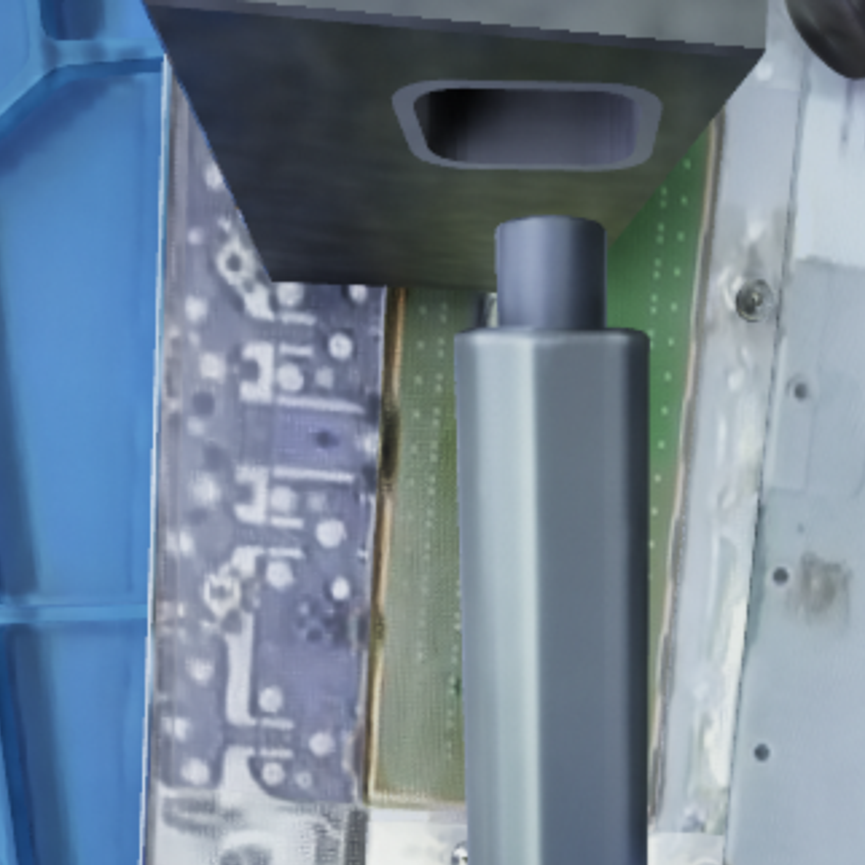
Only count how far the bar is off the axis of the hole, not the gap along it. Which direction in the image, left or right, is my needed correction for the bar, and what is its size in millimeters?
Left, 1.8 mm

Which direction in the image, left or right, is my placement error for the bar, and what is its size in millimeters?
Right, 1.8 mm
